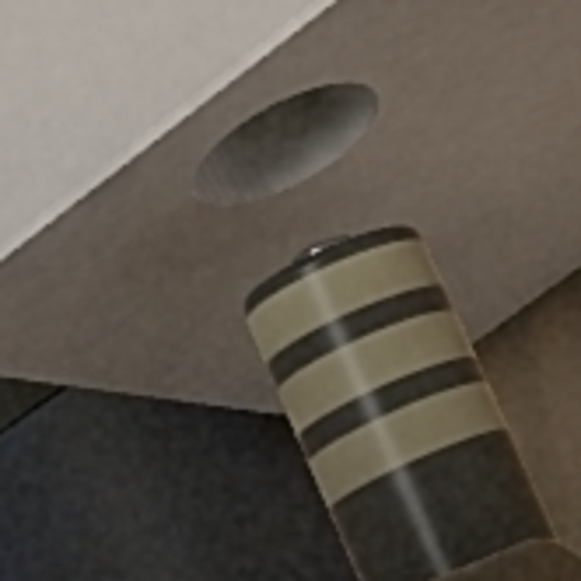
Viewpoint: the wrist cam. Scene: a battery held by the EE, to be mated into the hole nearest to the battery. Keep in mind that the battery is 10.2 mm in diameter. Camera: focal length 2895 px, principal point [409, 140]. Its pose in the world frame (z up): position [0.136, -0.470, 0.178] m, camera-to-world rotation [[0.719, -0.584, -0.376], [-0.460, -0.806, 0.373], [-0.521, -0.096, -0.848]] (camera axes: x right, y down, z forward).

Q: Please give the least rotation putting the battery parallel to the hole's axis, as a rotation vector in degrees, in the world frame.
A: [-6, 0, 8]
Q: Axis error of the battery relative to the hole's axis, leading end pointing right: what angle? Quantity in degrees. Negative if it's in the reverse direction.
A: 5
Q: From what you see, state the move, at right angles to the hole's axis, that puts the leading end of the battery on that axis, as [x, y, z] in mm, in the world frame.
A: [-0.4, 0.0, -3.2]
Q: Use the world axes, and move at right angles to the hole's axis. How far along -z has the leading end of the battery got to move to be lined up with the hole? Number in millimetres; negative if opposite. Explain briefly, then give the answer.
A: Move right ≈ 1.1 mm, along [0.90, 0.00, -0.45]
Move farther from the camera ≈ 3.1 mm, along [-0.45, 0.00, -0.90]
z: 1.1 × -0.45 + 3.1 × -0.9 = -3.3 mm
=> 3.3
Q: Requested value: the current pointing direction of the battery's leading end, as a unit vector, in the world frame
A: [0.15, 0.98, 0.11]
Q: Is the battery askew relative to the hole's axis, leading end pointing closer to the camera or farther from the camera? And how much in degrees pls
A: 9 degrees closer
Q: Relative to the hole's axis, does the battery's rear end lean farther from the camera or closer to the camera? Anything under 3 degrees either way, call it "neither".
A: farther
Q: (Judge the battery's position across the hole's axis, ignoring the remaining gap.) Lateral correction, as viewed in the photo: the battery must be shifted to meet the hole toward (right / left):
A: Right
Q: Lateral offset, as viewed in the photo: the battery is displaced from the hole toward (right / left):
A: Left
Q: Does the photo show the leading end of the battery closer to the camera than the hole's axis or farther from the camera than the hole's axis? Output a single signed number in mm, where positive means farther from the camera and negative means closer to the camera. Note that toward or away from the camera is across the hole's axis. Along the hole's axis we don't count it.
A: -3.1
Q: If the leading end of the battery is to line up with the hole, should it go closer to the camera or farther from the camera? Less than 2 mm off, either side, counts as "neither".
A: farther
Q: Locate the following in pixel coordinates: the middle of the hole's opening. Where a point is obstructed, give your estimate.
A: [286, 145]
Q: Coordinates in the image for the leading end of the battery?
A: [320, 247]
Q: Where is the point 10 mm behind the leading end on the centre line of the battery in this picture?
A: [397, 420]
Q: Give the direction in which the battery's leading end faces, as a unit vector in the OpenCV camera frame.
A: [-0.40, -0.89, 0.22]
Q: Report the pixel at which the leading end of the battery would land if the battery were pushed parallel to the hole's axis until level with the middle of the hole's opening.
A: [258, 134]
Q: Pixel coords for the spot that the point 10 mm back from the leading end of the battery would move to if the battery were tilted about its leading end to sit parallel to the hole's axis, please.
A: [407, 407]
